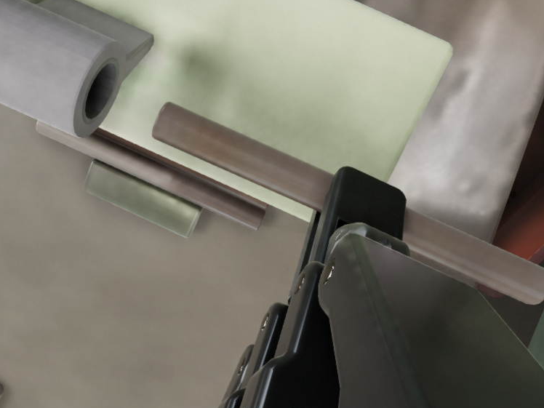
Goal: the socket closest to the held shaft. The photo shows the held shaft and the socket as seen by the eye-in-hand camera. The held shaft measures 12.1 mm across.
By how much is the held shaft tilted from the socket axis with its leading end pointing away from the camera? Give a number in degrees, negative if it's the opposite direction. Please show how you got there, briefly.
If it were straight, the held shaft would be seen about 78° from end-on
It's seen about 79° from end-on
Its back end leans 79 - 78 = 1° farther from the camera, so its leading end points closer to the camera
=> -1

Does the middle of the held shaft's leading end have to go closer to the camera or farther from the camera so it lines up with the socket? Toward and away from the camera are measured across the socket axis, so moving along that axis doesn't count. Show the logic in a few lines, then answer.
Leading end at (159, 118), socket at (101, 91)
Gap along the axis ≈ 18.4 mm
Pushed straight in, it lands at (103, 93)
Its miss has a component of 2.6 px farther from the camera
Scale that way ≈ 1.18 px/mm
Offset = 2.6 / 1.18 = 2.2 mm
=> closer

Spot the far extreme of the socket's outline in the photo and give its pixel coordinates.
(110, 95)

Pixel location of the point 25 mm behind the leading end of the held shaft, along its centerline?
(235, 152)

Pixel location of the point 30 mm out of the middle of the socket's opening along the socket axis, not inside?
(194, 132)

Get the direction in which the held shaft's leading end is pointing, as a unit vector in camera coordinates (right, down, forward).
[-0.91, -0.41, -0.02]

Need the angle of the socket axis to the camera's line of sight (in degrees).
71
